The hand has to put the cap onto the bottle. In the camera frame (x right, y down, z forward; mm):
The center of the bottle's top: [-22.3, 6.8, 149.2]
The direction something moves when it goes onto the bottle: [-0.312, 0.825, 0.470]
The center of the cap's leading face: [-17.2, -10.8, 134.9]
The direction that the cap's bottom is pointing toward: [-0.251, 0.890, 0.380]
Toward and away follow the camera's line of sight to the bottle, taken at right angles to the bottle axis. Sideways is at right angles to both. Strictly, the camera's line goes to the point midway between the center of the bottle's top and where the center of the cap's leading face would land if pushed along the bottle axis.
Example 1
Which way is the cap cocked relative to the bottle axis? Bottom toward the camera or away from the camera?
Toward

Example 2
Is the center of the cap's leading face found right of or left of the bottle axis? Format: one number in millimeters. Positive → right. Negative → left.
-2

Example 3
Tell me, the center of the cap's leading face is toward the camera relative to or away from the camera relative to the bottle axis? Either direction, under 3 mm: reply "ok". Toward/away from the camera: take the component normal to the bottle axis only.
Toward

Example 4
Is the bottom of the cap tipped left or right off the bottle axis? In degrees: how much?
Right, 3.7 degrees
